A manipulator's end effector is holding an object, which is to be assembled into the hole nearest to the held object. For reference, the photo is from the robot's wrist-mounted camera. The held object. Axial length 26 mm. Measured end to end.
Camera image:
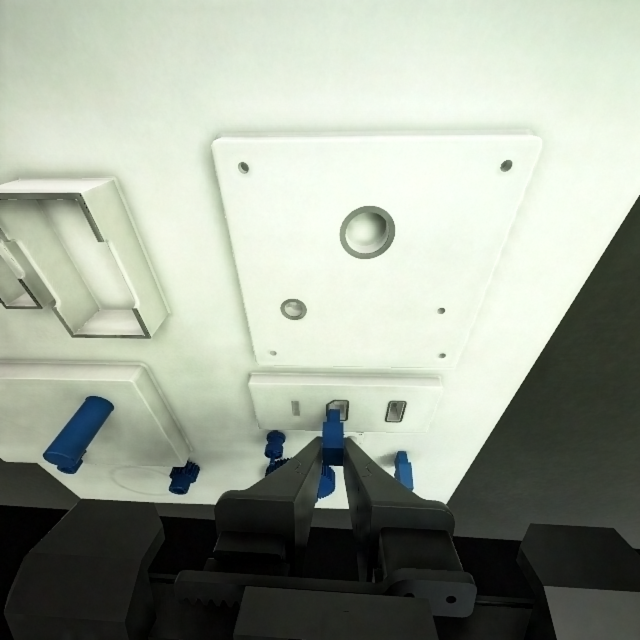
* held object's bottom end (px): [333, 416]
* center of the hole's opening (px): [337, 410]
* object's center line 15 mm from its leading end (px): [333, 438]
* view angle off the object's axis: 57 degrees
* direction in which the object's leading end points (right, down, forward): [0.05, -0.63, 0.77]
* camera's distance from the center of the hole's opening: 19.9 cm

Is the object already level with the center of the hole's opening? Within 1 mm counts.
no
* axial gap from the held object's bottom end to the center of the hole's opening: 3.4 mm
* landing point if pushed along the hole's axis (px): [333, 412]
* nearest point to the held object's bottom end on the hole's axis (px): [337, 415]
